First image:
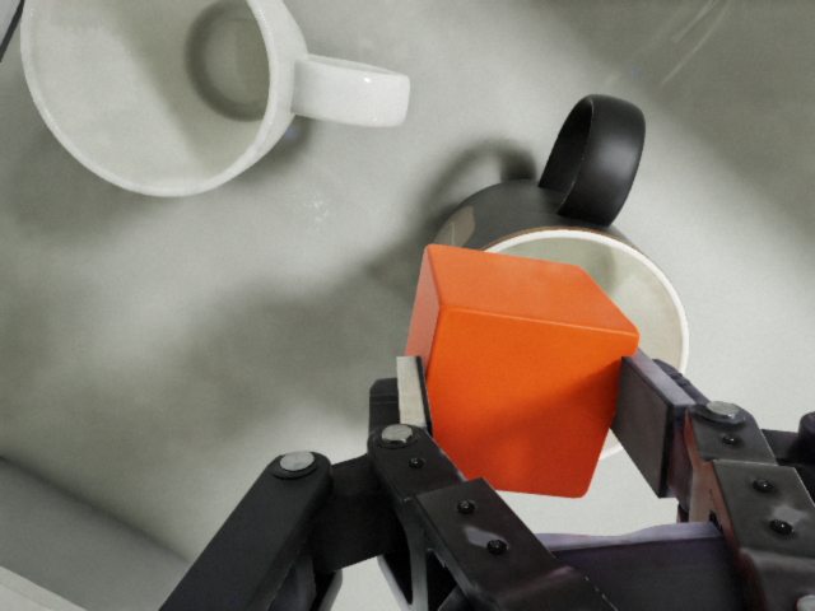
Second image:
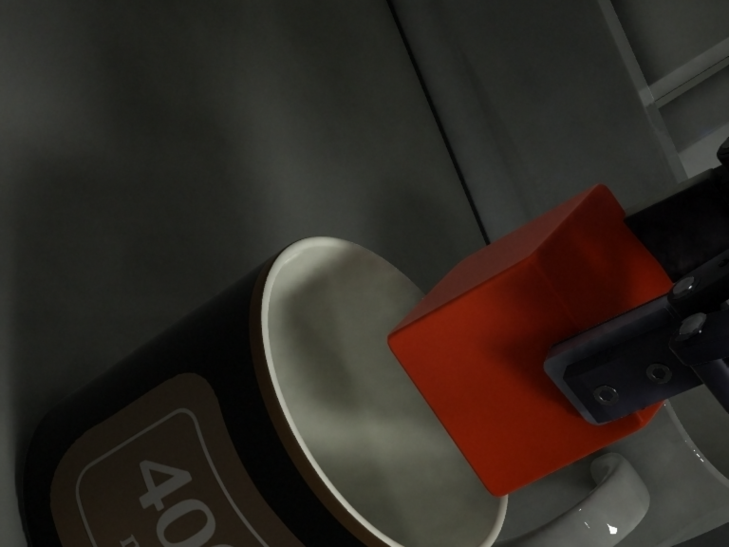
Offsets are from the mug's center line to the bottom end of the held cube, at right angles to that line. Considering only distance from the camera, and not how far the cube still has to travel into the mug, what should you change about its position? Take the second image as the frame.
Move it closer to the camera
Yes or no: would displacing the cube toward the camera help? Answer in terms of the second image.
Yes
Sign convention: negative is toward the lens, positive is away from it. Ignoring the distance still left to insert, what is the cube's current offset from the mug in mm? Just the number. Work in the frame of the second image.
27
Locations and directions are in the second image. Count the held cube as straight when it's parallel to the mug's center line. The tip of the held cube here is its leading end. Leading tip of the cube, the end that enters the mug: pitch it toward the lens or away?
Toward the lens
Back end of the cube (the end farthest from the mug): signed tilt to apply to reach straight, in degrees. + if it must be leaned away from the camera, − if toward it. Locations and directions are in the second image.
5°
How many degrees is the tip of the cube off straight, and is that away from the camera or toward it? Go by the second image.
5°, away from the camera
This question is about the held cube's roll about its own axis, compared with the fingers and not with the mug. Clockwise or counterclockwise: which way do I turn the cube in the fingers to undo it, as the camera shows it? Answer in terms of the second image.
counterclockwise
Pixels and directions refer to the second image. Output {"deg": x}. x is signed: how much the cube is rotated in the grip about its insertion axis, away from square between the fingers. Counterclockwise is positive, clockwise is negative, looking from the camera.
{"deg": -13}
